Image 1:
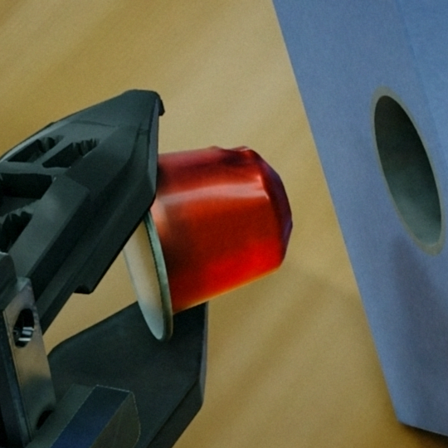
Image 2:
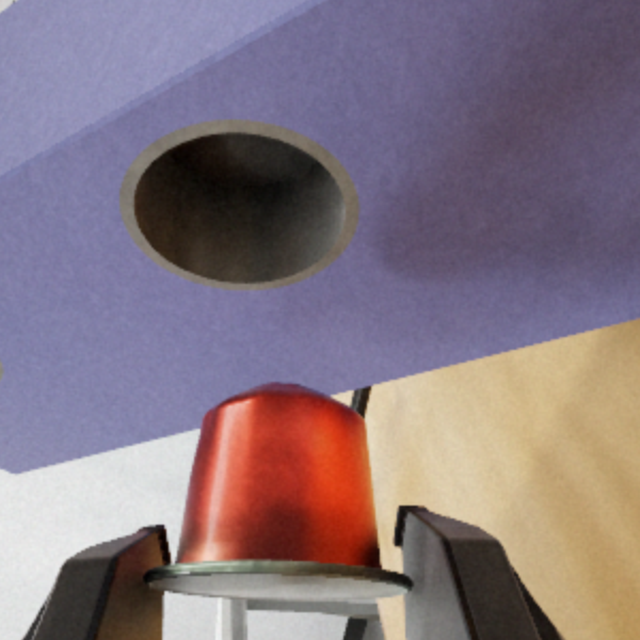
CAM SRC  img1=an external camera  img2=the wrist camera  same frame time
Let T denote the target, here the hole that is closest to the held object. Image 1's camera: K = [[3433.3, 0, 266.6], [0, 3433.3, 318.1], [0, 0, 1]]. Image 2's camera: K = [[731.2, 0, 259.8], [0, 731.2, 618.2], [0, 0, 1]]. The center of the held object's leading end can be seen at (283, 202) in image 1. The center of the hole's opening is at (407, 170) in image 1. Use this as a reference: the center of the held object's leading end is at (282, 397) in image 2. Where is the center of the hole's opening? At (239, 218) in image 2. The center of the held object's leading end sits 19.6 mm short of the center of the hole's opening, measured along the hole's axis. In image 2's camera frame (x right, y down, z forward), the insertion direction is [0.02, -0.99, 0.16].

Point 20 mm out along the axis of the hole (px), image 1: (302, 206)
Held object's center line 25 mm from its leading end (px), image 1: (147, 237)
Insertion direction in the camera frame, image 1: [0.92, -0.32, 0.25]
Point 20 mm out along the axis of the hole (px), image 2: (235, 359)
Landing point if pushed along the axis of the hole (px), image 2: (284, 271)
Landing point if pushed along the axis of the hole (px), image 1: (384, 168)

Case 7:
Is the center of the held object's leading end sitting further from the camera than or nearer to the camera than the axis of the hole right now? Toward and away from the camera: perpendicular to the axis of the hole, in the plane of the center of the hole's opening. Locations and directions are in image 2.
Further

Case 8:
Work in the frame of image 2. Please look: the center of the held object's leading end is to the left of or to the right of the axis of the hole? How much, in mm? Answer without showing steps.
Right, 6 mm

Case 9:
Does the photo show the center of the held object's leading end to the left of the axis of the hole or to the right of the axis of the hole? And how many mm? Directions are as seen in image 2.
Right, 6 mm

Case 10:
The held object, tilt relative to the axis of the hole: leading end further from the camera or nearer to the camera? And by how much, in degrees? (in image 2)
Nearer, 6 degrees

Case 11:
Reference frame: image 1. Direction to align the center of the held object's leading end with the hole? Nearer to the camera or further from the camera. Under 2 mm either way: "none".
Nearer

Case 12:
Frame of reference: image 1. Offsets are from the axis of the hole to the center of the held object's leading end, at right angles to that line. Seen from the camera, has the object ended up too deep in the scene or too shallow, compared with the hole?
Too deep
